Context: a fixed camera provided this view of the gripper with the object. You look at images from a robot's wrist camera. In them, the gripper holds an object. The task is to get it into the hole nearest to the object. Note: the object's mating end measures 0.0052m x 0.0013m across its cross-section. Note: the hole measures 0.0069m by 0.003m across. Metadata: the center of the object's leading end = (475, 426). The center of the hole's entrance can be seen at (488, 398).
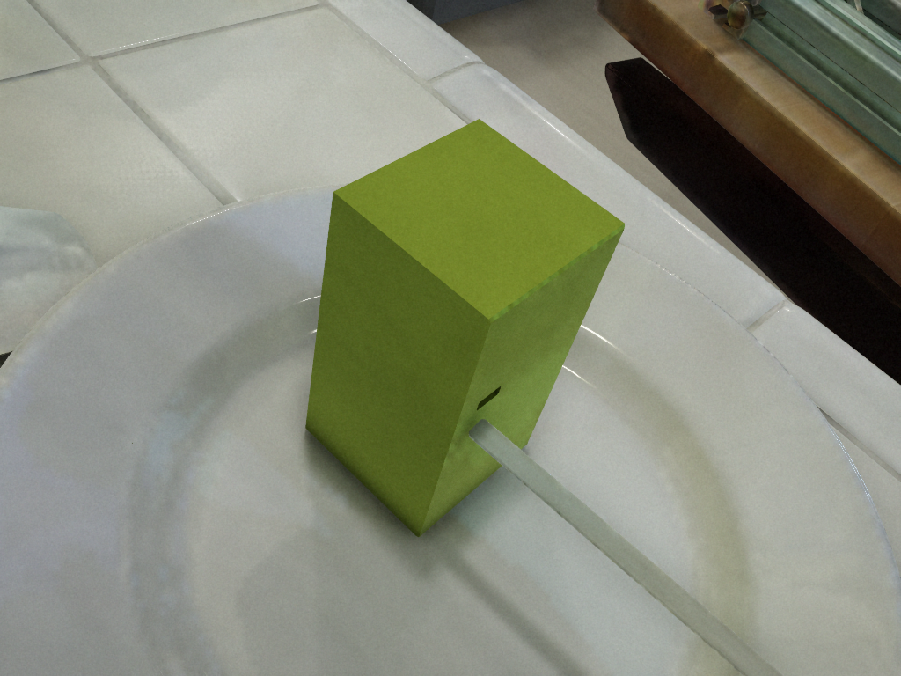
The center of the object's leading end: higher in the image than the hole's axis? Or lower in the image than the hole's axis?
lower
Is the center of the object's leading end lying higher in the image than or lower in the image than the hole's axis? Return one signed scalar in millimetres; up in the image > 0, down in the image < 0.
-6.0
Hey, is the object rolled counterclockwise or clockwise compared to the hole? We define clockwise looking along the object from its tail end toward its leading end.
counterclockwise
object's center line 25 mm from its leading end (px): (570, 509)
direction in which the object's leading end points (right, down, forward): [-0.72, -0.61, 0.33]
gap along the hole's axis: 1.3 mm
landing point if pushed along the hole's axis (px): (470, 422)
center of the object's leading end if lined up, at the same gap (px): (493, 402)
